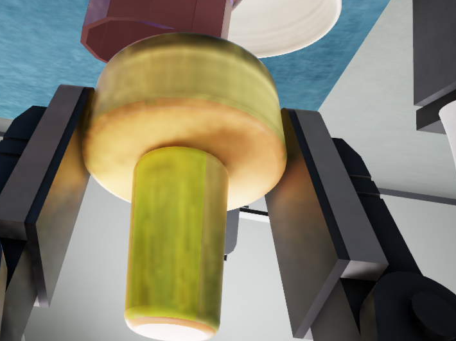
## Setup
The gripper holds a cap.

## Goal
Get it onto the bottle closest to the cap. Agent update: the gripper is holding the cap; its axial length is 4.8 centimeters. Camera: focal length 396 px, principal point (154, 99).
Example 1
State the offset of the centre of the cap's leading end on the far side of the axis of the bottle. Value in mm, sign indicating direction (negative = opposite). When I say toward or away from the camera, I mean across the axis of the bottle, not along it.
-1

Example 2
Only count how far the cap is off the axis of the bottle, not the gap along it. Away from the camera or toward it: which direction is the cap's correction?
Away from the camera.

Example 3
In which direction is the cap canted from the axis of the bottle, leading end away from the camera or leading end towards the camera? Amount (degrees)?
away, 25 deg

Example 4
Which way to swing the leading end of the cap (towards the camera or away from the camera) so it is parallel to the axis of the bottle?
towards

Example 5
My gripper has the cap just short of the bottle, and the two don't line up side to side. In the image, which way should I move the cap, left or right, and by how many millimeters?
Left, 10 mm

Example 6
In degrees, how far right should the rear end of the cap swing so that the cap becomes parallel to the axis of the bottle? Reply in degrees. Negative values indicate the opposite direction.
-3

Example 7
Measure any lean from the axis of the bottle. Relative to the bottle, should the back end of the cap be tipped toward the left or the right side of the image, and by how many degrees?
Toward the left side, 3 degrees

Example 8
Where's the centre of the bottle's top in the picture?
(150, 54)

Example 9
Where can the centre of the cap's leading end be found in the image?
(185, 99)

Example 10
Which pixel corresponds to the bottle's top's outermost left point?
(80, 41)

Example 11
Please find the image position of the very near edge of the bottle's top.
(152, 19)

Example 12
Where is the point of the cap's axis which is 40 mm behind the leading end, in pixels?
(174, 277)

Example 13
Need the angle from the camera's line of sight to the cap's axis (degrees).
47 deg

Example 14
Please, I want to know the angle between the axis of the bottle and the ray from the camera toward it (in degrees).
67 deg

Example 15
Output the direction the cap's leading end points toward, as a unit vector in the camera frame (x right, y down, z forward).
[0.10, -0.74, 0.67]

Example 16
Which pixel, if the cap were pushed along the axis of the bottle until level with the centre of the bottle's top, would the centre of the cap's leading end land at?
(191, 59)
